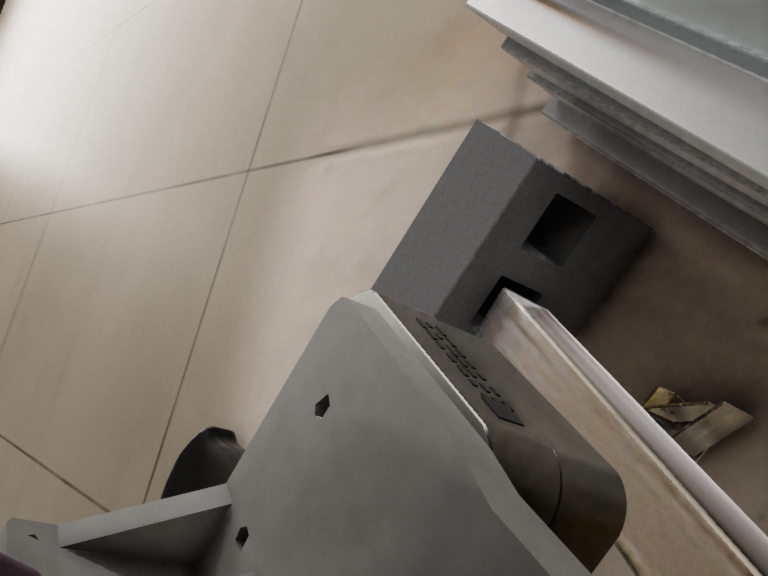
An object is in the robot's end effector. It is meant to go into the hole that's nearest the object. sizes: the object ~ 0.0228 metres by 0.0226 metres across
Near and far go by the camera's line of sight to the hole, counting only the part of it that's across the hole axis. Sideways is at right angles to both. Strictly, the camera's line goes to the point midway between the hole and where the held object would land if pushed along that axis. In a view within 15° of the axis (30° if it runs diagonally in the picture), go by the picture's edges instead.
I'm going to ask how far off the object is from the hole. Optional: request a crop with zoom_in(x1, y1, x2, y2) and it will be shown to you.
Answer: zoom_in(440, 220, 670, 450)
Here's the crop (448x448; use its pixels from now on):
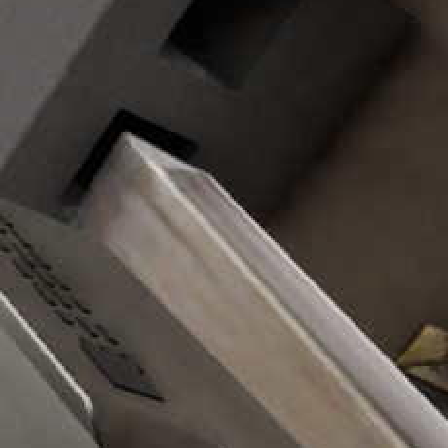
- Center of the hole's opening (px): (127, 176)
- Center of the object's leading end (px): (140, 200)
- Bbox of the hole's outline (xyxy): [51, 107, 200, 241]
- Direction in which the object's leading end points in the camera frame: [-0.14, -0.32, 0.94]
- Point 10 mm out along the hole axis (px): (152, 201)
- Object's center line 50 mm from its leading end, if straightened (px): (283, 344)
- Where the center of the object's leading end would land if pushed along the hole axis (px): (121, 182)
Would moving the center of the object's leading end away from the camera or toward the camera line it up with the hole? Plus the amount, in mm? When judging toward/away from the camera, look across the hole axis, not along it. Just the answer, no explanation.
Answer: Away, 0.1 mm
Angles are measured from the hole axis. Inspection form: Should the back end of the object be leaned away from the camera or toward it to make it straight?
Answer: The back end should be leaned 19° away from the camera.
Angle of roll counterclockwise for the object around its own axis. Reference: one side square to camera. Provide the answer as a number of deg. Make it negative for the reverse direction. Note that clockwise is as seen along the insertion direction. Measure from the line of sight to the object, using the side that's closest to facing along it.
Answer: +21
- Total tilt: 20°
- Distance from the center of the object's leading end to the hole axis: 1.7 mm
